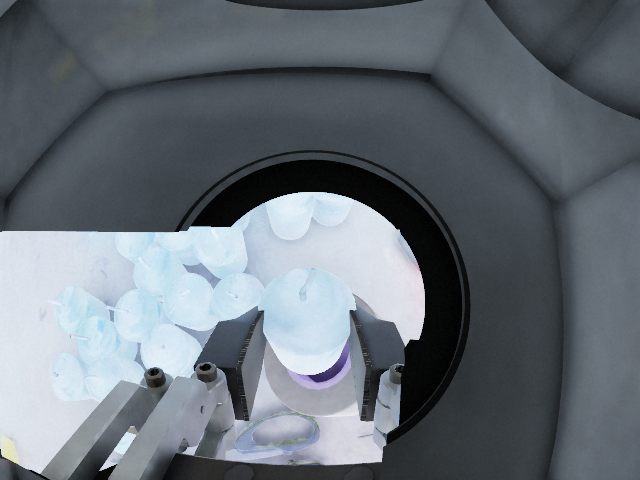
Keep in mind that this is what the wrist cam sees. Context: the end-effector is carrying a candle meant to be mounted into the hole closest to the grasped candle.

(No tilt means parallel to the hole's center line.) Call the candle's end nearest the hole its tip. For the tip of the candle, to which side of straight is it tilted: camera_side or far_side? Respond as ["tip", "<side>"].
["tip", "far_side"]

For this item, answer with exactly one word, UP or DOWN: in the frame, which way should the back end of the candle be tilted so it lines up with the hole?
DOWN

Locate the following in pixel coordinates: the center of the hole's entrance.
(317, 349)

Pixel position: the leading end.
(308, 343)

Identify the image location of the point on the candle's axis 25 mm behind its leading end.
(307, 323)

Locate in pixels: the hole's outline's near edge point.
(346, 361)

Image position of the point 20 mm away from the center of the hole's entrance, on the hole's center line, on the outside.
(299, 342)

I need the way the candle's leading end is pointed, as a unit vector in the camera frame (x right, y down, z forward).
[-0.02, 0.62, 0.78]

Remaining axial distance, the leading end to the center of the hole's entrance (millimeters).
13.6 mm

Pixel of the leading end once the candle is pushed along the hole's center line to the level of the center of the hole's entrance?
(320, 348)

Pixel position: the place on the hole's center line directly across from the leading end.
(305, 344)
